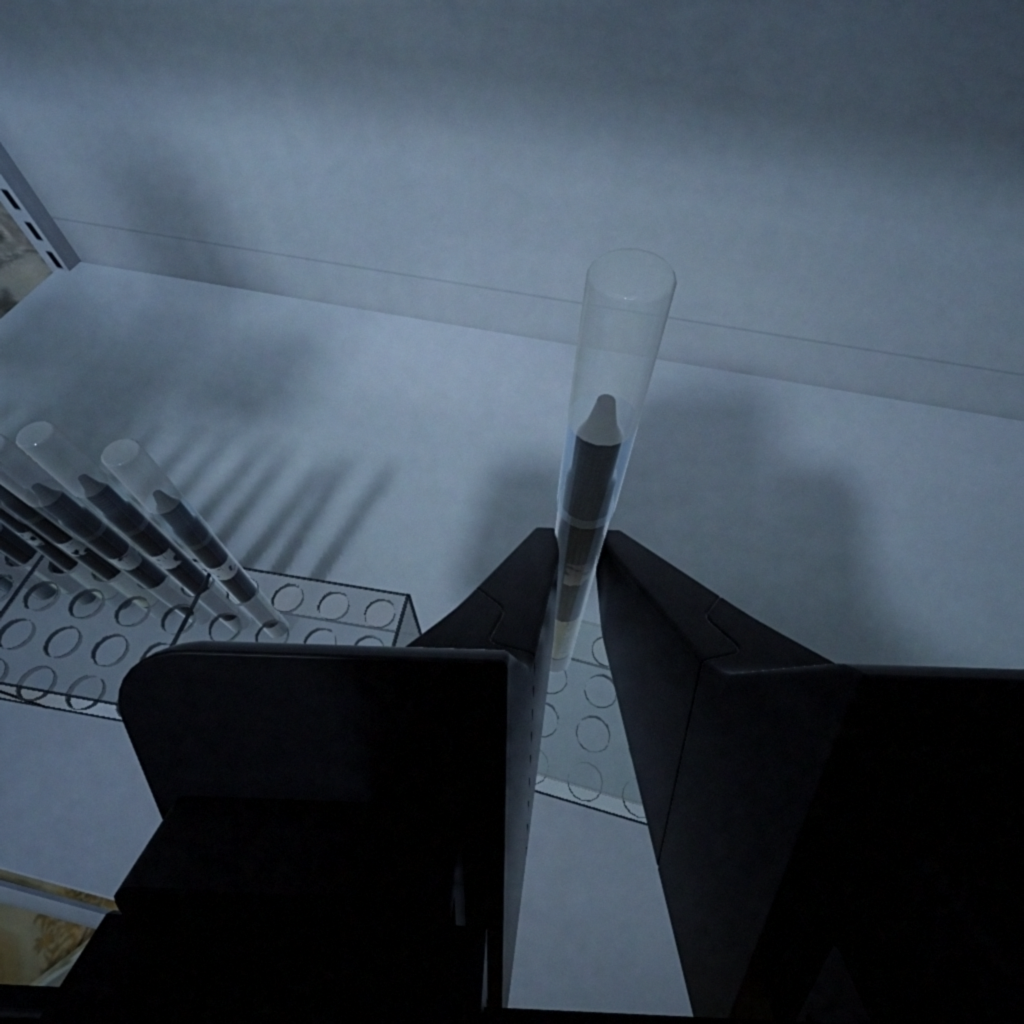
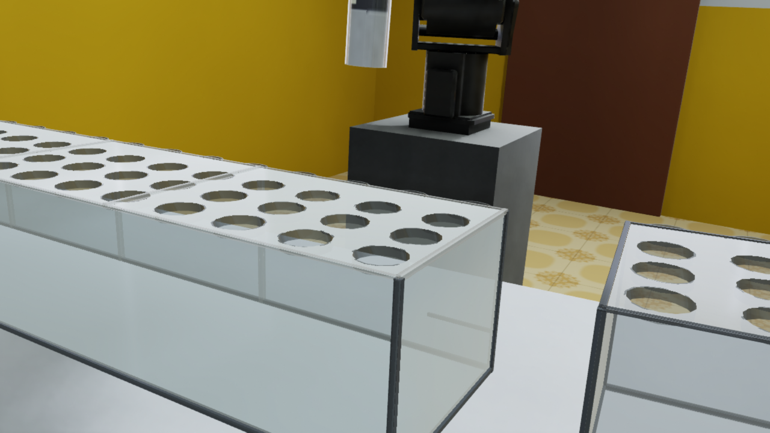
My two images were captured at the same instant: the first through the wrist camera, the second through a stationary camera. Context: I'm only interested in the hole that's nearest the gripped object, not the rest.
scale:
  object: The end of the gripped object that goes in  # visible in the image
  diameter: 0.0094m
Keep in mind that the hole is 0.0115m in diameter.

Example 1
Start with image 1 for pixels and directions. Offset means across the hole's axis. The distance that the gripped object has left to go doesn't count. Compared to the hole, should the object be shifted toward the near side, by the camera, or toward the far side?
Toward the far side, 5 mm.
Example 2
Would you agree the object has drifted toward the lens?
Yes
